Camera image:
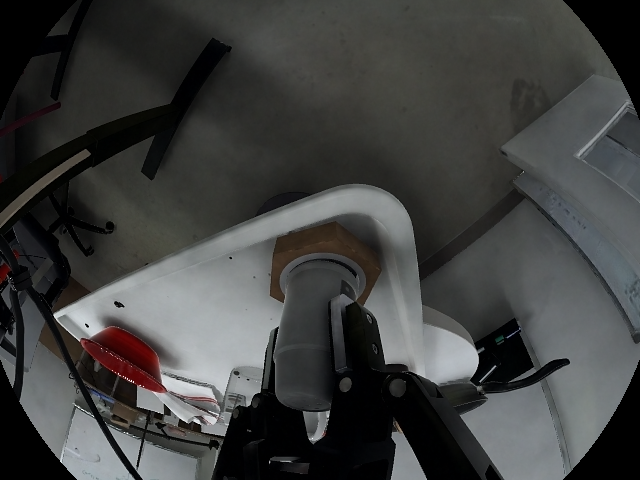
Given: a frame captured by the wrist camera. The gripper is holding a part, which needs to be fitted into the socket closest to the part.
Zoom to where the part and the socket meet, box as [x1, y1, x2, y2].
[210, 200, 460, 450]
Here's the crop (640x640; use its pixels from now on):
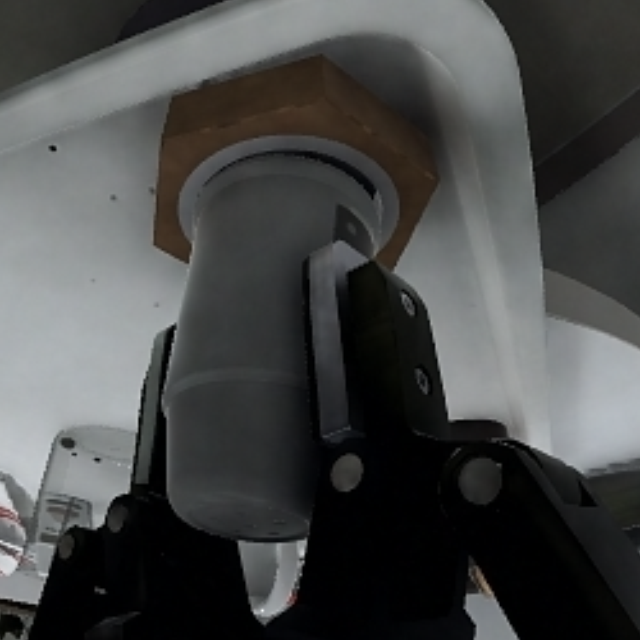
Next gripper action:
Tilt the part's back end 5 deg right and 6 deg away from the camera, pivoting on its leading end. Shift the part 0.6 mm right and 0.9 mm away from the camera. Then push it straight in.
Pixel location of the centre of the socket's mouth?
(288, 219)
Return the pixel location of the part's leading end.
(286, 228)
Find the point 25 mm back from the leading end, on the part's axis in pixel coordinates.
(276, 308)
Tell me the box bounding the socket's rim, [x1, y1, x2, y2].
[195, 149, 382, 274]
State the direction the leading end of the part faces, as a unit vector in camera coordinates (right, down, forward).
[0.09, -0.52, 0.85]
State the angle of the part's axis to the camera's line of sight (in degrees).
44
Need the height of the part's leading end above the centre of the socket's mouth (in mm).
3.7
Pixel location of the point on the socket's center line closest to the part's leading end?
(288, 230)
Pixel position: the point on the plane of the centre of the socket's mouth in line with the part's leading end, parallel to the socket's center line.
(286, 216)
